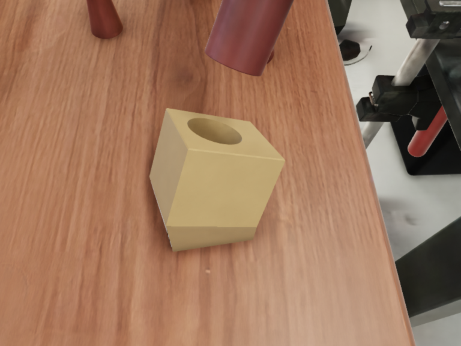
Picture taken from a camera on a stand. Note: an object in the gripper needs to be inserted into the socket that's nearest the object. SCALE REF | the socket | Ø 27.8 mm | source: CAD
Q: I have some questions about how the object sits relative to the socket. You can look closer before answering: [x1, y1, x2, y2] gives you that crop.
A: [100, 0, 320, 220]
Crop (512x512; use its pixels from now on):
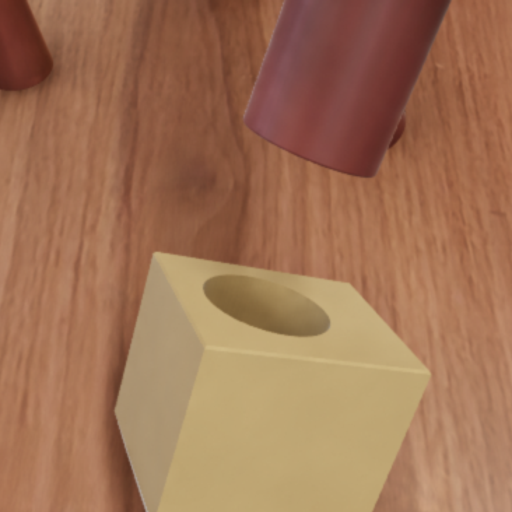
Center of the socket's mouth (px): (267, 304)
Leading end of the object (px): (309, 147)
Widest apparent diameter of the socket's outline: 133 px
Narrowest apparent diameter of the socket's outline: 48 px
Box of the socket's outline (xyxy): [202, 274, 330, 336]
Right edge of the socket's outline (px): (330, 324)
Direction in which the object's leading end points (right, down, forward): [-0.37, 0.83, 0.42]
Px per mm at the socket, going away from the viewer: 1.7
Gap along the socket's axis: 34.0 mm
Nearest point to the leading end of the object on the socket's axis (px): (318, 146)
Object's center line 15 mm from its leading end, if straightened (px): (335, 66)
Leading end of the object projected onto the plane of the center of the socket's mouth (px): (259, 308)
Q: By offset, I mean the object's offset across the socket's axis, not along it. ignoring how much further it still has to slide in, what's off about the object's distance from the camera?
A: it's too close
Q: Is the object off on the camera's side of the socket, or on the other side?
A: the camera's side
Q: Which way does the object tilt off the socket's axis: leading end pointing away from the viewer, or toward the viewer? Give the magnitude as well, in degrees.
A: Toward, 1.4°
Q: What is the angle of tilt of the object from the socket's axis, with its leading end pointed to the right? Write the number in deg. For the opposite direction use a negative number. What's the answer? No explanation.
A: -3.8
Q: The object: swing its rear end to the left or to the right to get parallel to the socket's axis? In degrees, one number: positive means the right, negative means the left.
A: -3.8
